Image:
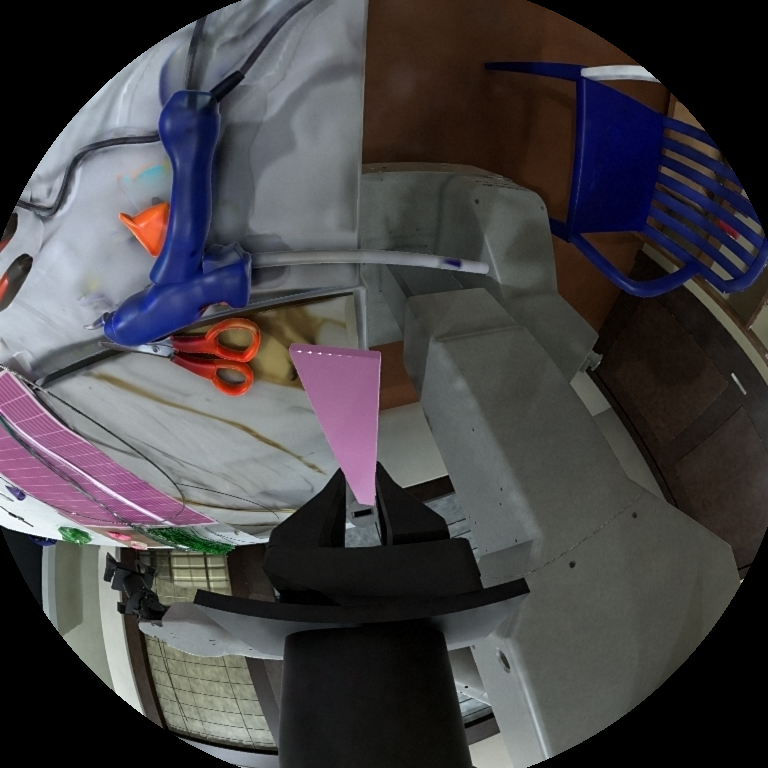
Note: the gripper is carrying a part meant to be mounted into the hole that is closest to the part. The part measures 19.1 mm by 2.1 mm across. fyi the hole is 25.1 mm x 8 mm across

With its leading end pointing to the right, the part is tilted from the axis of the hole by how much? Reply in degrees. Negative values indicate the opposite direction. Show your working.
Leading end at (366, 503)
50 mm back along its center line: (365, 499)
If it were straight, that would be at (366, 503)
The difference has a component of 1.5 px to the left
At about 0.96 px/mm, that's 1.5 / 0.96 = 1.6 mm
Its tail end leans asin(1.6 / 50) = 2° that way, so its leading end points to the right
So: 2
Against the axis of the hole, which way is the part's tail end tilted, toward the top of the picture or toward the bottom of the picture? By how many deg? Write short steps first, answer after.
Leading end at (366, 503)
50 mm back along its center line: (365, 499)
If it were straight, that would be at (366, 503)
The difference has a component of 3.6 px toward the top of the picture
At about 0.93 px/mm, that's 3.6 / 0.93 = 3.9 mm
Its tail end leans asin(3.9 / 50) = 4° that way, so its leading end points toward the bottom of the picture
So: 4° up
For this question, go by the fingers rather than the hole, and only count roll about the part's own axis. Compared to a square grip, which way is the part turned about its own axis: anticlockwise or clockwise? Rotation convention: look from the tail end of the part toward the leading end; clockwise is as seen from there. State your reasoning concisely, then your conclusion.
Across its leading end, its midline runs from (358, 502) to (374, 504)
Square in the fingers, that would run from (358, 504) to (374, 503)
So it's rolled about 12° clockwise
So: Clockwise
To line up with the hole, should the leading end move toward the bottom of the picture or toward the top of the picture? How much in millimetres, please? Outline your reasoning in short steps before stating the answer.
Leading end at (366, 503), hole at (362, 513)
Gap along the axis ≈ 32.0 mm
Pushed straight in, it lands at (366, 504)
Its miss has a component of 9.5 px toward the top of the picture
Scale that way ≈ 0.73 px/mm
Offset = 9.5 / 0.73 = 13.0 mm
So: 13.0 mm down
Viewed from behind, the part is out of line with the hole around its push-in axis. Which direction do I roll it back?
Counterclockwise
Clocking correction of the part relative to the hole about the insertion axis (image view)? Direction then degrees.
CCW 21 deg
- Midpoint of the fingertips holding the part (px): (359, 472)
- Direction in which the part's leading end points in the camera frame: [-0.04, 0.49, 0.87]
